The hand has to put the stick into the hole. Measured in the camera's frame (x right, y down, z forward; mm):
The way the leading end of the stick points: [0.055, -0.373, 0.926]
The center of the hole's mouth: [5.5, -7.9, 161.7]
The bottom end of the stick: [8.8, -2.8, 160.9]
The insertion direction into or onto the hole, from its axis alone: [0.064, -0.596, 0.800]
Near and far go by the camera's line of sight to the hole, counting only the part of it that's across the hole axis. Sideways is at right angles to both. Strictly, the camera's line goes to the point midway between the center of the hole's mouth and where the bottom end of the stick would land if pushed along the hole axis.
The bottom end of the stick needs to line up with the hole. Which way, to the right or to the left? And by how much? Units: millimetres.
left, 3.6 mm
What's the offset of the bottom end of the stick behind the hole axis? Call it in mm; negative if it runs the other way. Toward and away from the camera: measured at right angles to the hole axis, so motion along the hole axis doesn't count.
3.6
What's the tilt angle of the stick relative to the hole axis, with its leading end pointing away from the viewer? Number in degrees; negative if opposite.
15
